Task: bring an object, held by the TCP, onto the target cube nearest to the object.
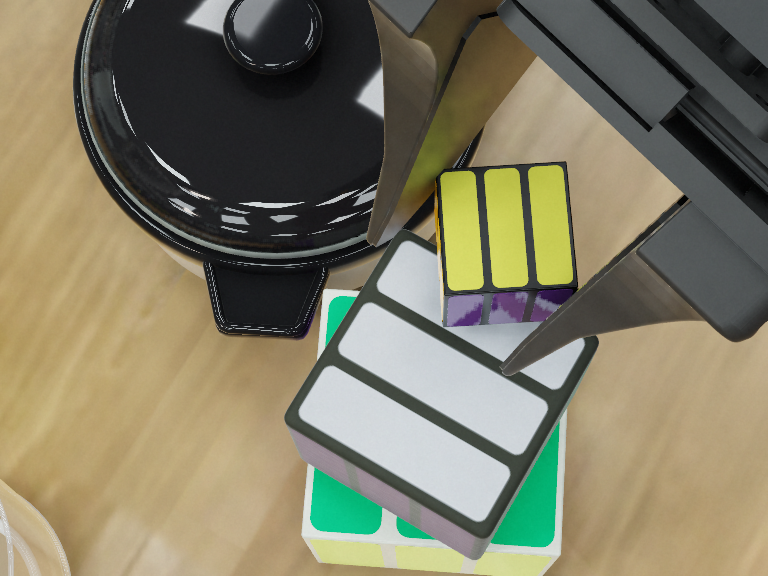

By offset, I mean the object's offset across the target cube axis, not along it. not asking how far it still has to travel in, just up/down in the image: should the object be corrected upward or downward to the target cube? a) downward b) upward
a

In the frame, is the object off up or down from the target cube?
up

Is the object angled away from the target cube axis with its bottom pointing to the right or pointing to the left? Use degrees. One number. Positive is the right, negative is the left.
0

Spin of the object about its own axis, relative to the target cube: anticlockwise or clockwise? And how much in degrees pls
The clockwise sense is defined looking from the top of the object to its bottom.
anticlockwise, 34°

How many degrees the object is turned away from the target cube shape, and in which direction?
34° counterclockwise

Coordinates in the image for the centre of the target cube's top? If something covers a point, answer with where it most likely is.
(442, 377)

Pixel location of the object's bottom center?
(499, 264)

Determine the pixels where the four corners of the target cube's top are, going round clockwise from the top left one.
(400, 224), (601, 336), (486, 539), (281, 418)

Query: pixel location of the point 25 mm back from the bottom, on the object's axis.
(505, 232)

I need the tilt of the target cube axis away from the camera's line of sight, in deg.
12°

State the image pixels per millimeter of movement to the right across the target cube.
4.3

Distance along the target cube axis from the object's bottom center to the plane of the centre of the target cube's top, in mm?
Hard to tell when looking along the axis: probably 2 to 39 mm. A look from the side would help.

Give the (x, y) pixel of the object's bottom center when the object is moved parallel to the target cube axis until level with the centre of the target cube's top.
(497, 275)

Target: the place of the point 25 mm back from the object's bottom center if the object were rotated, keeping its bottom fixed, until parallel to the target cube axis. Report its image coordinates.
(505, 231)
